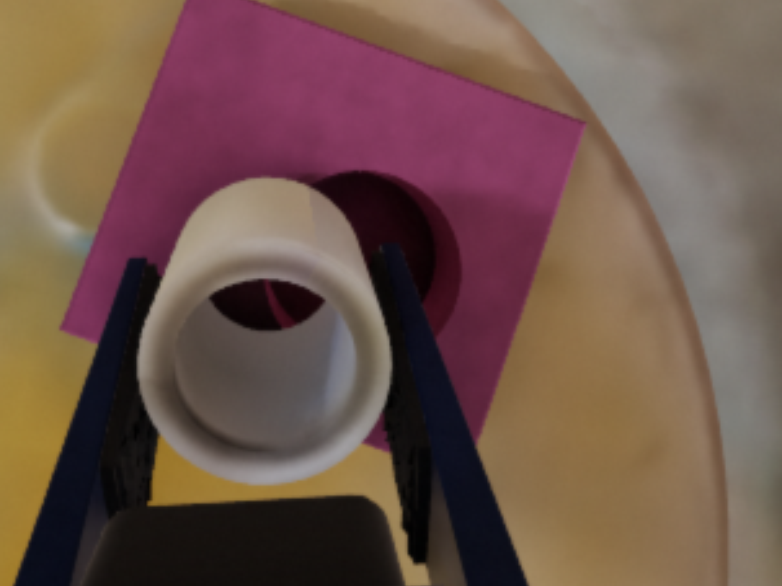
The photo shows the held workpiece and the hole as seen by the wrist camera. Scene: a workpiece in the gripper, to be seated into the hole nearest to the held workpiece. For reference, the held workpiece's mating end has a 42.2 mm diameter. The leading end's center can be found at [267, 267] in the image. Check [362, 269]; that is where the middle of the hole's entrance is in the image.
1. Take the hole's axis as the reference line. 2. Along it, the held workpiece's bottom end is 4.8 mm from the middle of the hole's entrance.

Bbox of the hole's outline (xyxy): [264, 170, 461, 370]
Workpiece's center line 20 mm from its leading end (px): [266, 302]
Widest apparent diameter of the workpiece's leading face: 186 px
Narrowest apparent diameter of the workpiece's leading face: 177 px
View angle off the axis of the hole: 9.6 degrees
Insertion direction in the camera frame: [-0.01, 0.07, 1.00]
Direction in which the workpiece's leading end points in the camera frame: [-0.01, -0.16, 0.99]
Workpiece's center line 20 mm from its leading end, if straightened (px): [267, 279]
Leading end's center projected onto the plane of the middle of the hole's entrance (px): [268, 264]
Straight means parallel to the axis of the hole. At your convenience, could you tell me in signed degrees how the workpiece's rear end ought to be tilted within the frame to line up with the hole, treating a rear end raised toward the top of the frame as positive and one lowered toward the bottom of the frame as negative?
+13.2°
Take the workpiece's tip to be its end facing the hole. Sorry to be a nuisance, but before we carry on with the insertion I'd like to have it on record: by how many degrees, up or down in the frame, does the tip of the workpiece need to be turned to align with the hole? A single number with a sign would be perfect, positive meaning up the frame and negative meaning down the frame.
-13.2°
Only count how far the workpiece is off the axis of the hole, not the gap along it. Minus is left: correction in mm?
22.0 mm
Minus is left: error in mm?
-22.0 mm
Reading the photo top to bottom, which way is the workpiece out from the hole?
Toward the top
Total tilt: 13.2 degrees
